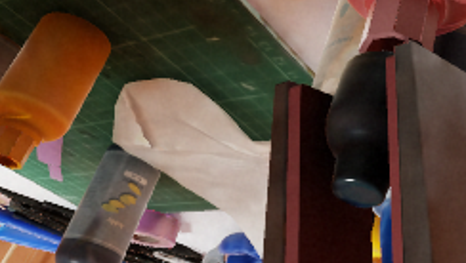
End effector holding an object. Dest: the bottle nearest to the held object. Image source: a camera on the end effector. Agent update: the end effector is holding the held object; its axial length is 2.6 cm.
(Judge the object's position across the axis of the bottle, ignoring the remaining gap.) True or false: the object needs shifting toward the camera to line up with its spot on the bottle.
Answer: True

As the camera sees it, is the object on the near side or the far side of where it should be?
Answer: the far side

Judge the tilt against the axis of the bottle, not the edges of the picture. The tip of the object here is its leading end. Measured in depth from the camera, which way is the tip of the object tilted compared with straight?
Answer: Away from the camera

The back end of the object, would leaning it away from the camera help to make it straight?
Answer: Yes

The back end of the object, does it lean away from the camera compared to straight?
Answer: No
